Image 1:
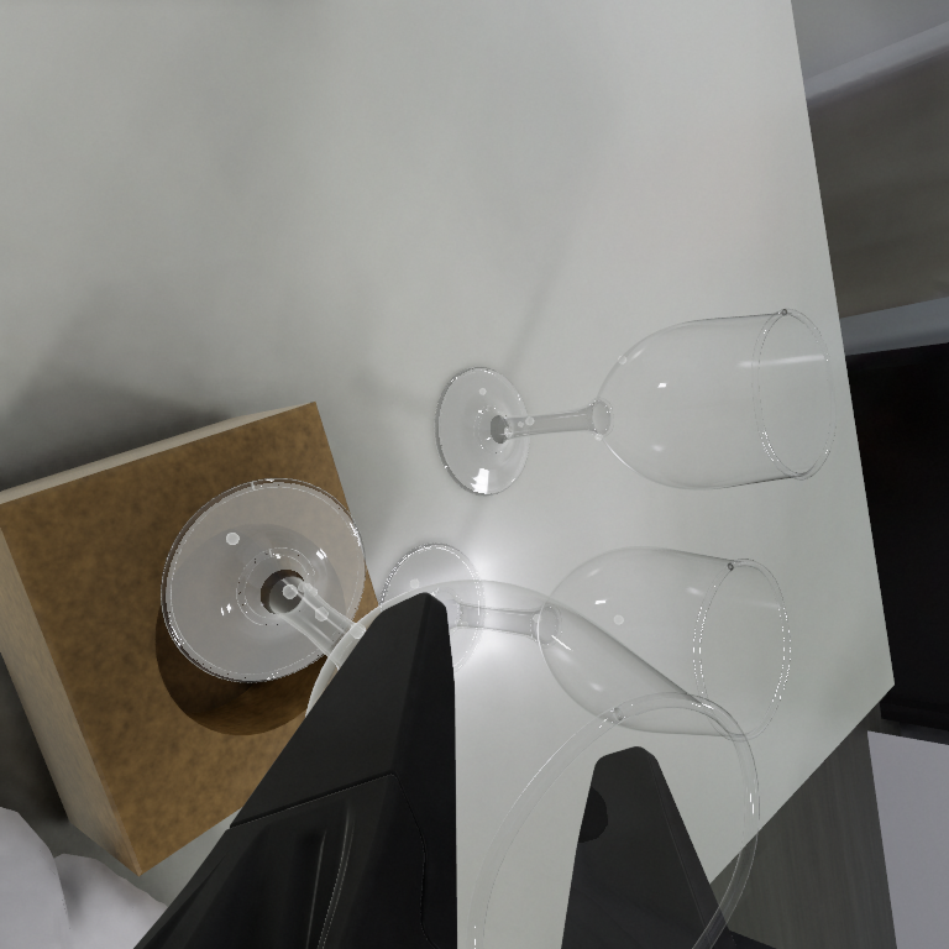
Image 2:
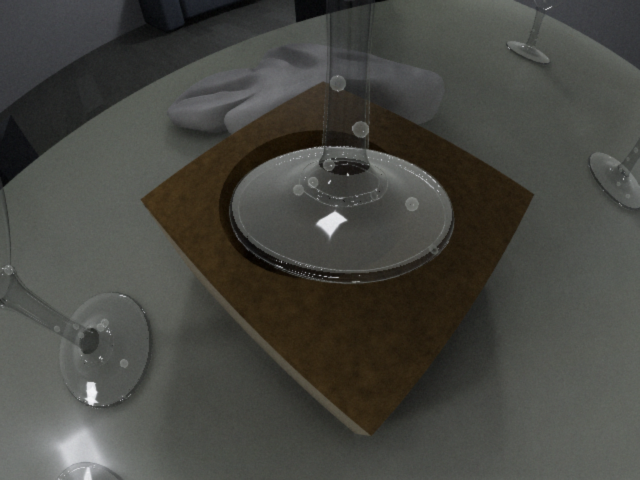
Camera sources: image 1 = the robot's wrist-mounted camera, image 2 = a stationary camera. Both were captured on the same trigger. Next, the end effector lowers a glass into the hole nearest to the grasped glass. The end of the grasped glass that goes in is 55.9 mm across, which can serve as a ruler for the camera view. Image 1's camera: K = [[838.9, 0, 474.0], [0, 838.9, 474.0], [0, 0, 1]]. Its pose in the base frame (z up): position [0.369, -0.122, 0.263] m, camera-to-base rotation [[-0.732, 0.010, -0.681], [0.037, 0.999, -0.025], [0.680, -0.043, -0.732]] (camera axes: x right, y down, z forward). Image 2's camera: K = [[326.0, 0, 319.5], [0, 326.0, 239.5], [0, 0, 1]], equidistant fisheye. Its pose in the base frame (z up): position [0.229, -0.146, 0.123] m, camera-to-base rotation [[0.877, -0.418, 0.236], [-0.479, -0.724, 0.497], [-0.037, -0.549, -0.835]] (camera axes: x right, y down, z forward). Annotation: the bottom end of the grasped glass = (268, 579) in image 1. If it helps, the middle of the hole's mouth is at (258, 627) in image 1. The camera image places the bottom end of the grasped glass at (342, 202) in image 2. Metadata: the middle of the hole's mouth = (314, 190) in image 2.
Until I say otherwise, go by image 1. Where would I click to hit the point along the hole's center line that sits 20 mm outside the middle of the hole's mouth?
(297, 634)
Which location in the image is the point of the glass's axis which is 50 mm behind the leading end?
(345, 645)
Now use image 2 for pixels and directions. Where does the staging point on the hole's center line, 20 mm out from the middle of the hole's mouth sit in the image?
(310, 136)
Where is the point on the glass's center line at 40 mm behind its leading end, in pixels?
(350, 36)
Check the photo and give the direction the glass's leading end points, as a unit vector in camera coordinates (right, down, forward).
[-0.01, 0.76, 0.65]
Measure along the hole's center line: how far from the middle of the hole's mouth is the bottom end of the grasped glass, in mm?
8 mm
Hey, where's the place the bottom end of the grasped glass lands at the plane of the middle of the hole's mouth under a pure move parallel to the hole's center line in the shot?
(341, 221)
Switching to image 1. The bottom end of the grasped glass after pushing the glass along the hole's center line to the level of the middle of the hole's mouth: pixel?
(253, 578)
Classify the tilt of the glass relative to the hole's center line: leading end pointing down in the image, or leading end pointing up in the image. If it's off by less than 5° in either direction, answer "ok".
up
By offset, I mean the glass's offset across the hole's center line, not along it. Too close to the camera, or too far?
Too close.
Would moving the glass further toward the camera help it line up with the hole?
No
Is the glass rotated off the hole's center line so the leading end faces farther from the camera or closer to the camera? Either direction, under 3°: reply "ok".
farther
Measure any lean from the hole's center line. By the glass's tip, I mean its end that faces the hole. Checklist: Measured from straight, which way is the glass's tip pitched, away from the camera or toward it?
The tip is pitched 7° away from the camera.
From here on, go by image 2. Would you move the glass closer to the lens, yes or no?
No
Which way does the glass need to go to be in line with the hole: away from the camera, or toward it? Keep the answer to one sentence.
It needs to go away from the camera.
